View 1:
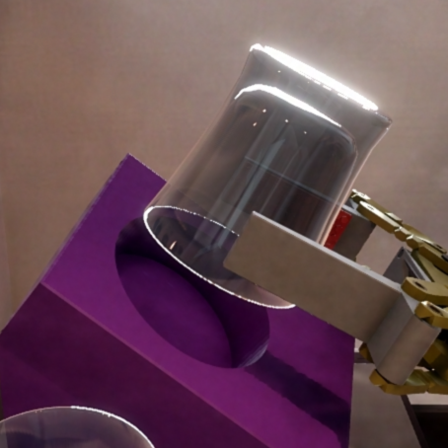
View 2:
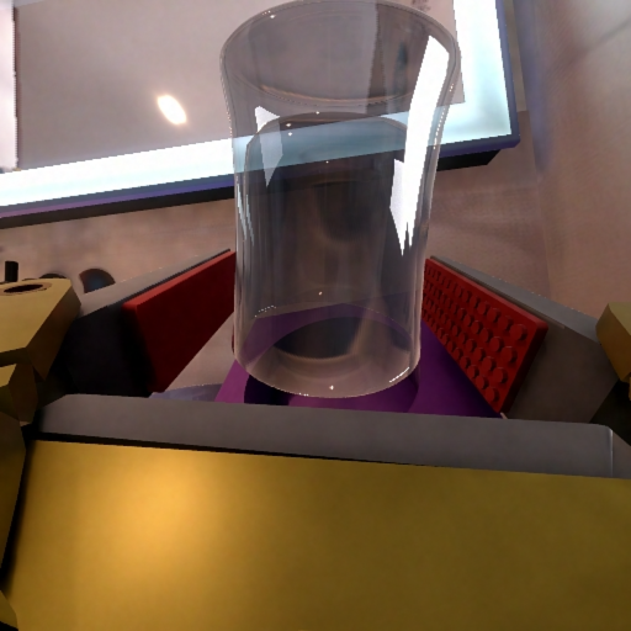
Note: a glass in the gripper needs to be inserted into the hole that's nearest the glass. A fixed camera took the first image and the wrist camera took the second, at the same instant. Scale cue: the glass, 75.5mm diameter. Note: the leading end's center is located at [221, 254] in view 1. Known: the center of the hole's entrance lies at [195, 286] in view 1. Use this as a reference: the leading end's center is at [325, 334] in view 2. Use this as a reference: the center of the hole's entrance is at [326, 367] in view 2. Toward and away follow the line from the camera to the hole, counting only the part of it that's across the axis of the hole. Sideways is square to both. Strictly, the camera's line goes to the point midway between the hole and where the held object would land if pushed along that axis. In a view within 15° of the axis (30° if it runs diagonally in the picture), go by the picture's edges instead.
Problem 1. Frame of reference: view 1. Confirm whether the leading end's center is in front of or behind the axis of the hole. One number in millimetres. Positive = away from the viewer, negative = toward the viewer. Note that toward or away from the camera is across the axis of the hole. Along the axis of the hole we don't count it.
4
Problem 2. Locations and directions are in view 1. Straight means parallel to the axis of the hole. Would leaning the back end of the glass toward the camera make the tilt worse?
No
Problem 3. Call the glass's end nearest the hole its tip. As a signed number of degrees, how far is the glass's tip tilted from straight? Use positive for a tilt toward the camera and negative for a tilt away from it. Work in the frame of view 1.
+13°
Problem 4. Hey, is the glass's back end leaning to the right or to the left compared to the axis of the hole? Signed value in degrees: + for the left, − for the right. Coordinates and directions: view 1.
13
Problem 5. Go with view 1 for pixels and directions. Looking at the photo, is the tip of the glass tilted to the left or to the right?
To the right.
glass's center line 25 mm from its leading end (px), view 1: [250, 204]
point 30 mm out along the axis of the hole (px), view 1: [236, 243]
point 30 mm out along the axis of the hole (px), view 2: [309, 315]
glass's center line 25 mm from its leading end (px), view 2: [328, 277]
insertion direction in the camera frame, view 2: [0.26, 0.81, 0.52]
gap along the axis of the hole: 19 mm
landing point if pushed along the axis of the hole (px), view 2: [334, 366]
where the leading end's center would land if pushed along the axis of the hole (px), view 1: [196, 281]
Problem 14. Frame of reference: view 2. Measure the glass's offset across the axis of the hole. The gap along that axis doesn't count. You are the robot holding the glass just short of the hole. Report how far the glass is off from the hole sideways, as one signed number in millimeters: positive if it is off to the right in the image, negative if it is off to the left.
+4 mm
